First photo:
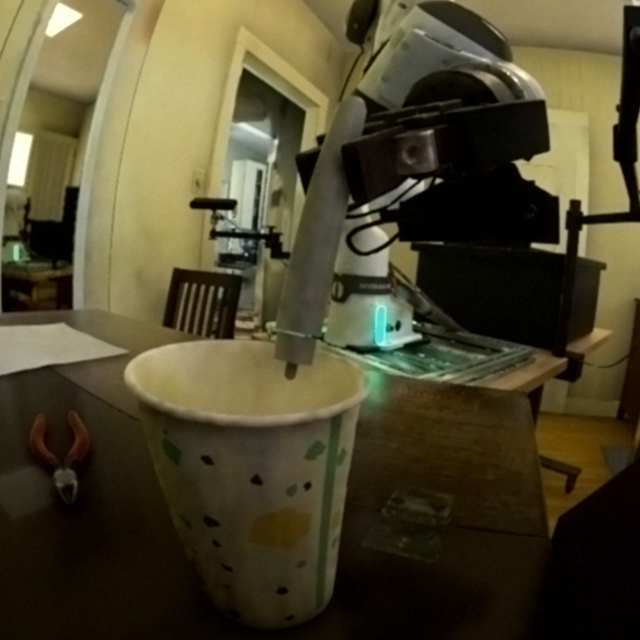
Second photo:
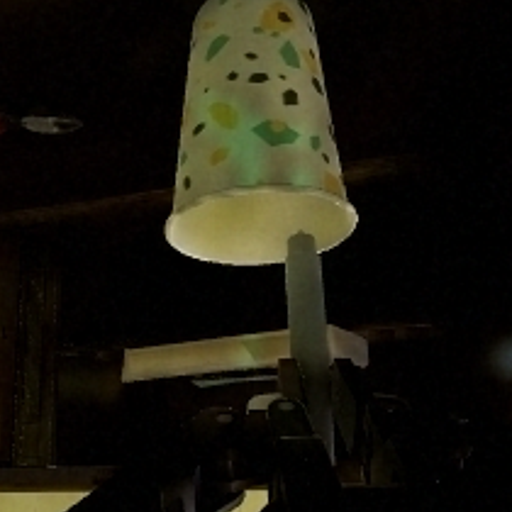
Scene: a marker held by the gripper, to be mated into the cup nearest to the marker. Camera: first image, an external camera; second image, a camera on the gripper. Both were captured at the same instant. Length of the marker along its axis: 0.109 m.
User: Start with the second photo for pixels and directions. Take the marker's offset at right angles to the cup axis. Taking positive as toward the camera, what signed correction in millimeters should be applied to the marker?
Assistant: -1.5 mm
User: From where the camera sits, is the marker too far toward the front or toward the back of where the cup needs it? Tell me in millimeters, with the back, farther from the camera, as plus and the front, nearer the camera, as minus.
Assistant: -1.5 mm
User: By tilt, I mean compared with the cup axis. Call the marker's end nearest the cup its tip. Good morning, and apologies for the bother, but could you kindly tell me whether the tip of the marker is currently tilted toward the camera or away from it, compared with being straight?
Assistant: Away
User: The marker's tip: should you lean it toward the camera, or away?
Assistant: toward
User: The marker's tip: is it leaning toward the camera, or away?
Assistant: away
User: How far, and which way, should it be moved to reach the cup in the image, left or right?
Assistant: 18.3 mm left
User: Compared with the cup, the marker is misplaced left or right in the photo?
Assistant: Right
